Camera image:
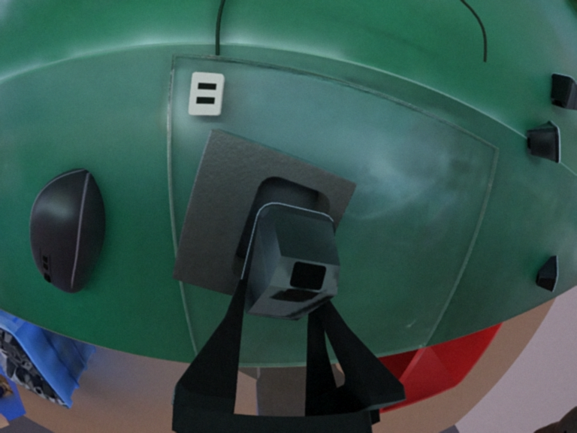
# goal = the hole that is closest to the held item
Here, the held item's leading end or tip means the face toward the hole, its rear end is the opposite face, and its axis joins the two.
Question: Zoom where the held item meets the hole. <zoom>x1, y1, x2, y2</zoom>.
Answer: <zoom>200, 100, 430, 330</zoom>
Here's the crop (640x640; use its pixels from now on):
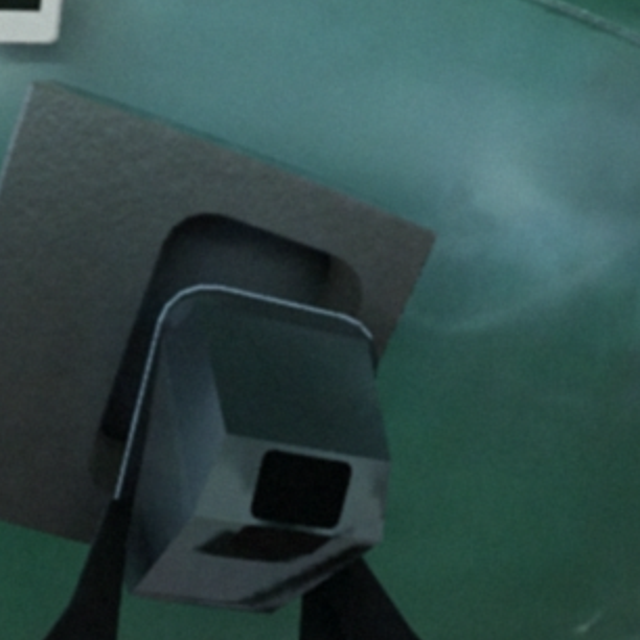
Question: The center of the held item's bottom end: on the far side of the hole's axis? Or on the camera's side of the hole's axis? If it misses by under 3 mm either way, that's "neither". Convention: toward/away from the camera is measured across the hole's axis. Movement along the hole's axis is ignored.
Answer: Far side
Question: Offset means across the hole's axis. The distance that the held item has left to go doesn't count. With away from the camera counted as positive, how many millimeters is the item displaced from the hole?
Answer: 10.5 mm
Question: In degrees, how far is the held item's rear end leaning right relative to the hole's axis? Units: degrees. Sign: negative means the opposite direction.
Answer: -1.3
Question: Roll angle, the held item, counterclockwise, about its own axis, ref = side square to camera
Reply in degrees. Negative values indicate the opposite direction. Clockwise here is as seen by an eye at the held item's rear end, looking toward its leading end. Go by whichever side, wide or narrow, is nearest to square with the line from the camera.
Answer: -24.9
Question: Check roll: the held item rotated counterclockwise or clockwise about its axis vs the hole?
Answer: Counterclockwise
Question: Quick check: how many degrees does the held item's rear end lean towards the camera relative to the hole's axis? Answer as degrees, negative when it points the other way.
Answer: -1.4
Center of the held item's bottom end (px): x=233, y=451
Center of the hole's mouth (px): x=220, y=385
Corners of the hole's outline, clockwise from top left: x=179, y=199, x=376, y=271, x=255, y=532, x=78, y=488
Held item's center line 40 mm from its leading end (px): x=259, y=578
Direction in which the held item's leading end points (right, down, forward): [-0.12, -0.37, 0.92]
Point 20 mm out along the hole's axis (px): x=231, y=429
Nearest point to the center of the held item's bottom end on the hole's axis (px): x=226, y=407
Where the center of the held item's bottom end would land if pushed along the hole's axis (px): x=227, y=426
